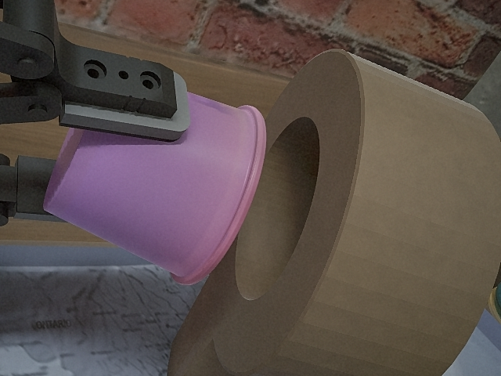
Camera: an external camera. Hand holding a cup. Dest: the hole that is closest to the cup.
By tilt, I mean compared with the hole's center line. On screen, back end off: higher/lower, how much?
Higher, 4°

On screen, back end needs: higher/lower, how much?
Lower, 4°

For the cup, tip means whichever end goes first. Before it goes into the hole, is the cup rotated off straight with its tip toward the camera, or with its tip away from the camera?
It's rotated with its tip away from the camera.

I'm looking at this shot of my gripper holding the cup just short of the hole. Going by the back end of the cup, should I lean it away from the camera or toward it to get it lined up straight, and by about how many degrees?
Away from the camera, 5°

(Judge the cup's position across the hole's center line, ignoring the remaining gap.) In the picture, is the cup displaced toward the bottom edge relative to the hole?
Yes

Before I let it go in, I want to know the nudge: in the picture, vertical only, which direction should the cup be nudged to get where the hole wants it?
Up

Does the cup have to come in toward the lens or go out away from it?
in

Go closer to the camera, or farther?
Closer.
